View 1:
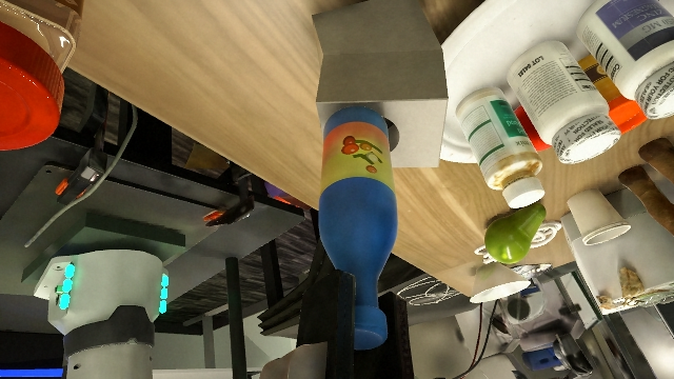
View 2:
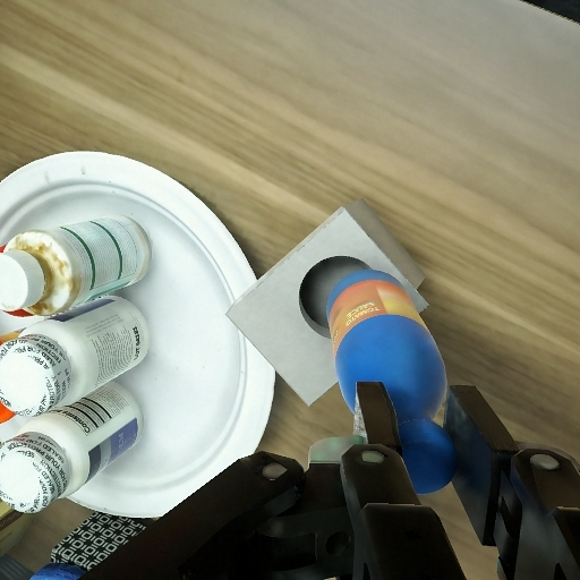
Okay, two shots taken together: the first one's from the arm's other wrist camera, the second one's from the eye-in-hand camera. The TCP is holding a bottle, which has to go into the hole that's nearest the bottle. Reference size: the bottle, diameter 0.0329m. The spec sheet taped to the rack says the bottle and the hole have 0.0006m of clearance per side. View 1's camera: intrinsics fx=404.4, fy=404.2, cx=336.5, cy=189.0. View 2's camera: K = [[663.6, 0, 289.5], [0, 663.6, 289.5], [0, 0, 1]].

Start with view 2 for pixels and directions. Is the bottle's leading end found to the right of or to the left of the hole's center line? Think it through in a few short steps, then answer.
Leading end at x=368, y=309, hole at x=341, y=298
Gap along the axis ≈ 4.9 mm
Pushed straight in, it lands at x=367, y=306
Its miss has a component of 25.8 px to the right
Scale that way ≈ 2.54 px/mm
Offset = 25.8 / 2.54 = 10.2 mm
=> right

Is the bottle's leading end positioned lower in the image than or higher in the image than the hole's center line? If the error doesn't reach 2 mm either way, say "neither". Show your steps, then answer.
Leading end at x=368, y=309, hole at x=341, y=298
Gap along the axis ≈ 4.9 mm
Pushed straight in, it lands at x=367, y=306
Its miss has a component of 8.2 px toward the bottom of the picture
Scale that way ≈ 2.5 px/mm
Offset = 8.2 / 2.5 = 3.3 mm
=> lower

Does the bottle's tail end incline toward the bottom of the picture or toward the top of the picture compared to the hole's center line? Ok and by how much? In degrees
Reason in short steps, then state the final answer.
Leading end at x=368, y=309
50 mm back along its center line: x=386, y=362
If it were straight, that would be at x=381, y=336
The difference has a component of 26.2 px toward the bottom of the picture
At about 3.11 px/mm, that's 26.2 / 3.11 = 8.4 mm
Its tail end leans asin(8.4 / 50) = 10° that way, so its leading end points toward the top of the picture
=> down, 10°

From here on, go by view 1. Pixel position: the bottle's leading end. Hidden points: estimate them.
x=355, y=132

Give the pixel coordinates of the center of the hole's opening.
x=367, y=137

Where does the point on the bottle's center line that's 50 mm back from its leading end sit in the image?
x=357, y=203

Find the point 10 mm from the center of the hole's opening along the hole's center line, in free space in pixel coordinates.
x=366, y=151

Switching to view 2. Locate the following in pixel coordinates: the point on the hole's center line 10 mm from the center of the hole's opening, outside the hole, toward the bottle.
x=342, y=302

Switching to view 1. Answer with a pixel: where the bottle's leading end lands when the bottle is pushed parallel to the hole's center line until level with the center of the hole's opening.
x=356, y=125

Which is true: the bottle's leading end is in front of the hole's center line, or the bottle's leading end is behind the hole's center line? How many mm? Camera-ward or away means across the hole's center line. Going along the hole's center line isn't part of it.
in front, 8.6 mm

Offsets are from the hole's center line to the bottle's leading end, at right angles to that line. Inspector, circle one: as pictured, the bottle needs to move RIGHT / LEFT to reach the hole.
Right

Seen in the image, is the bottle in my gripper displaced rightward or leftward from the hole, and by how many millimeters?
Leftward, 6.4 mm

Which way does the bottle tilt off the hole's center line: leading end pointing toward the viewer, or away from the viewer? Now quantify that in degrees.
away, 9°

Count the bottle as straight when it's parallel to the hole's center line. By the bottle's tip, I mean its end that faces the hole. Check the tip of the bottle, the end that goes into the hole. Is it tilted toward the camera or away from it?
Away from it
